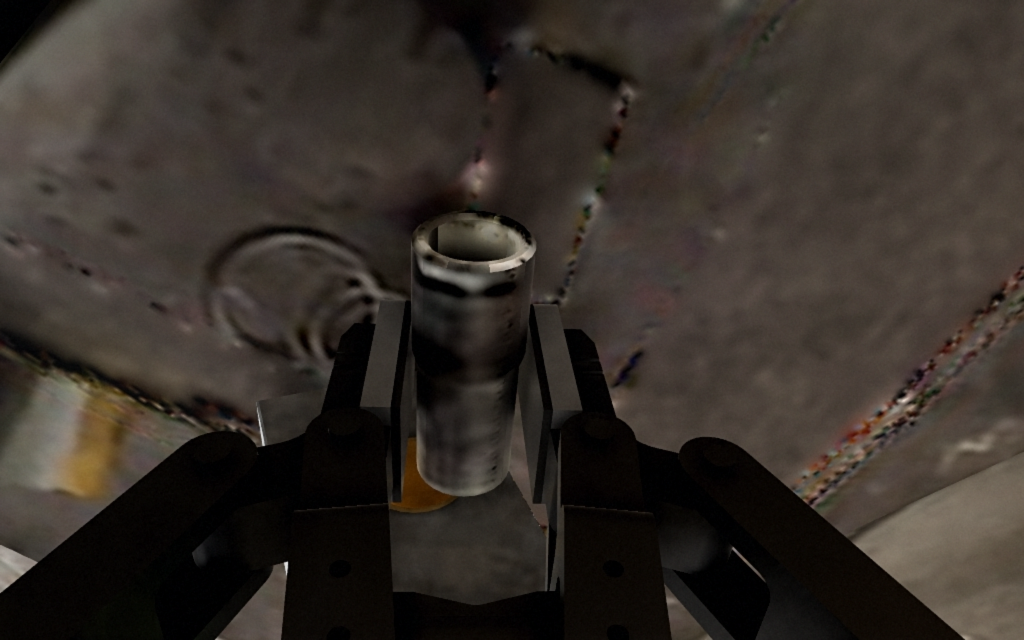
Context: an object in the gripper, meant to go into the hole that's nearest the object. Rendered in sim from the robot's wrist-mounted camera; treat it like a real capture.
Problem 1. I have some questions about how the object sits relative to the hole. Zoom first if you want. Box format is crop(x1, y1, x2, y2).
crop(250, 200, 690, 640)
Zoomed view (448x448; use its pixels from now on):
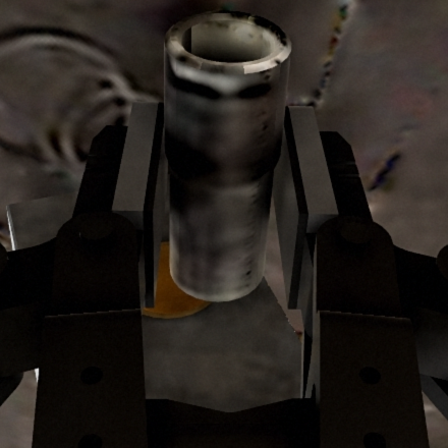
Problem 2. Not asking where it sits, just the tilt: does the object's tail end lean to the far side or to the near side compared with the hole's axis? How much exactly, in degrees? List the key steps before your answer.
If it were straight, the object would be seen about 46° from end-on
It's seen about 45° from end-on
Its tail end leans 46 - 45 = 1° to the near side, so its leading end points to the far side
Answer: near side, 1°
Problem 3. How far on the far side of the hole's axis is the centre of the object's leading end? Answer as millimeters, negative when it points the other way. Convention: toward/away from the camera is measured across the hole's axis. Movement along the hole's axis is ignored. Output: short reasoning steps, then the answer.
Leading end at (217, 269), hole at (169, 277)
Gap along the axis ≈ 7.7 mm
Pushed straight in, it lands at (216, 294)
Its miss has a component of 17.0 px to the near side
Scale that way ≈ 3.15 px/mm
Offset = 17.0 / 3.15 = 5.4 mm
Answer: -5.4
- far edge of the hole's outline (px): (171, 245)
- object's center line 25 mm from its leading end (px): (221, 182)
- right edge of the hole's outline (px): (217, 277)
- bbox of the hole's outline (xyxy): [121, 245, 216, 313]
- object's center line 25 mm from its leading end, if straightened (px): (221, 180)
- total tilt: 1°
